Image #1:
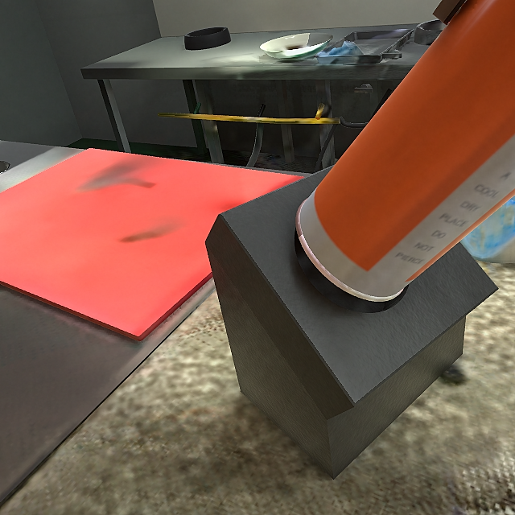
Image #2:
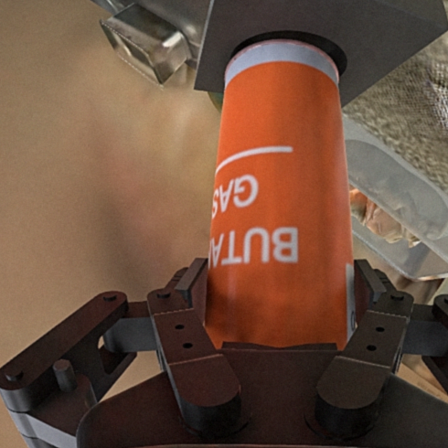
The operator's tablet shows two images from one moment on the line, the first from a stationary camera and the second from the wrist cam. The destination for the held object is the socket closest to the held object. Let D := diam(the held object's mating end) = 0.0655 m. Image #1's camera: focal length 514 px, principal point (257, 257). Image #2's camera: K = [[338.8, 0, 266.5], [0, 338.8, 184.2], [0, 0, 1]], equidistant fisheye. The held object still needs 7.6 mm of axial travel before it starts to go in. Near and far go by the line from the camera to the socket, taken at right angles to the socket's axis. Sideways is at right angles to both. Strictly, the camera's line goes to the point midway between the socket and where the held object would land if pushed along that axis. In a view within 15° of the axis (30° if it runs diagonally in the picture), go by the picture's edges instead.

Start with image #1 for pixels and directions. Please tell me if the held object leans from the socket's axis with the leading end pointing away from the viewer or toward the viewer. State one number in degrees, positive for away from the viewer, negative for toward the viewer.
-14
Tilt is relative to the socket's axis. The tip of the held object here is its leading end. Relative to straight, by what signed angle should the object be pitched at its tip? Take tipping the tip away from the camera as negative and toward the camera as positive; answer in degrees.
-14°
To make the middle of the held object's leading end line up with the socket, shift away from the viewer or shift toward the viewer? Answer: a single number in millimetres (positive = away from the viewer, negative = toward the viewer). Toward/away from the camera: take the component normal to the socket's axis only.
5.5
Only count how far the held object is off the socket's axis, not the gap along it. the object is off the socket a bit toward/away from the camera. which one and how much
toward, 5.5 mm
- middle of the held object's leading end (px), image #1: (350, 246)
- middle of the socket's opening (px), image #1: (354, 252)
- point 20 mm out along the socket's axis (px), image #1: (374, 233)
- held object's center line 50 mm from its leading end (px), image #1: (418, 177)
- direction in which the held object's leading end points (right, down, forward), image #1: [-0.47, 0.59, 0.66]
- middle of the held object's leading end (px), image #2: (281, 79)
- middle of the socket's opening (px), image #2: (288, 64)
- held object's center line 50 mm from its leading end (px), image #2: (281, 154)
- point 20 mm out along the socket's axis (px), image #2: (288, 95)
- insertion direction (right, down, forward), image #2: [0.04, -0.98, 0.18]
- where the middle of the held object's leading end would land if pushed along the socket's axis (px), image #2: (281, 68)
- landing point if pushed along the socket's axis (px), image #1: (343, 254)
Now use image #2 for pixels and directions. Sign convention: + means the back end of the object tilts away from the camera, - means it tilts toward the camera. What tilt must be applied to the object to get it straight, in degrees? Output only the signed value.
+14
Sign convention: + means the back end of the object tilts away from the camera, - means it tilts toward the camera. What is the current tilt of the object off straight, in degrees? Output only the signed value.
-14
